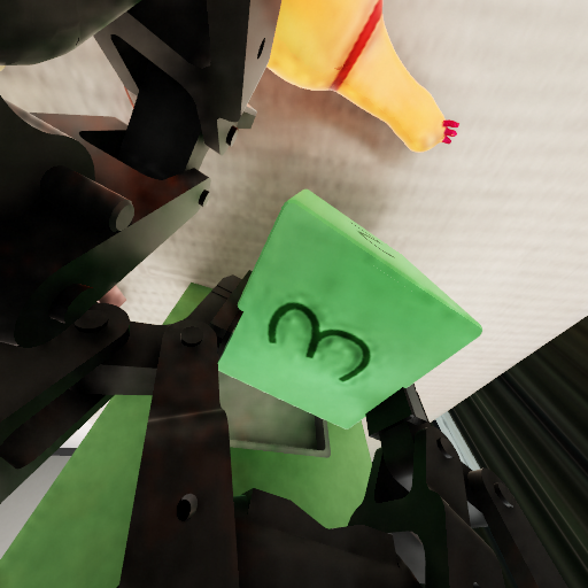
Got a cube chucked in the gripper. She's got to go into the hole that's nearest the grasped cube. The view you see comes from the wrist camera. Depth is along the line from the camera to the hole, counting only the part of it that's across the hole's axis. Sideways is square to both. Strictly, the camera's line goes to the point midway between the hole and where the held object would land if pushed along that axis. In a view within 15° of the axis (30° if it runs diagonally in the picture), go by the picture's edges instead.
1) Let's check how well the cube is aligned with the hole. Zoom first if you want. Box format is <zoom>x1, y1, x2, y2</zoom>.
<zoom>90, 140, 400, 450</zoom>
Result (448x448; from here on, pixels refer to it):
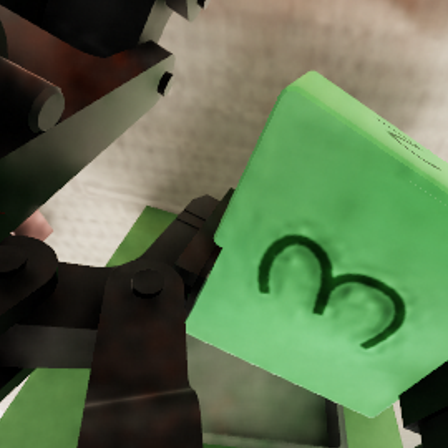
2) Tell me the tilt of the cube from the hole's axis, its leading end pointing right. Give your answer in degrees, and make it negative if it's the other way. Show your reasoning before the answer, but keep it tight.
Leading end at (291, 298)
50 mm back along its center line: (369, 207)
If it were straight, that would be at (354, 205)
The difference has a component of 13.7 px right
At about 3.2 px/mm, that's 13.7 / 3.2 = 4.3 mm
Its back end leans asin(4.3 / 50) = 5° that way, so its leading end points left
Answer: -5
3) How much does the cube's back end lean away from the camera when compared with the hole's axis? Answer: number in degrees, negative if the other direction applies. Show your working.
If it were straight, the cube would be seen about 42° from end-on
It's seen about 50° from end-on
Its back end leans 50 - 42 = 8° farther from the camera, so its leading end points closer to the camera
Answer: 8
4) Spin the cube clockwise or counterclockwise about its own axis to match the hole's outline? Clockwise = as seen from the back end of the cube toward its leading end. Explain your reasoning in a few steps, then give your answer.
Across its leading end, its midline runs from (214, 258) to (361, 334)
Matched to the hole, that would run from (209, 268) to (359, 323)
So it's rolled about 10° clockwise
Answer: Counterclockwise
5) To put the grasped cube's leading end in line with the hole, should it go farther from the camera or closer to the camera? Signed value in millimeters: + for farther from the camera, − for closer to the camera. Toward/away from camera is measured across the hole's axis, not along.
-5.7
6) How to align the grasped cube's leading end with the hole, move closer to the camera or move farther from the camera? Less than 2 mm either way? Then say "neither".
Closer
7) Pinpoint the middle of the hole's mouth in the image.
(260, 343)
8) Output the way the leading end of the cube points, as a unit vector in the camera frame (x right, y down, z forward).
[-0.51, 0.72, 0.47]
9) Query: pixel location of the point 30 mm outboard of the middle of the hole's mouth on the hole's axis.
(284, 306)
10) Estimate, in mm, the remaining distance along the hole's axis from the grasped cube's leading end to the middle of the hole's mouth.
30.0 mm
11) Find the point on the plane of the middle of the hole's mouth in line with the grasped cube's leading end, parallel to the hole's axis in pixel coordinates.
(266, 335)
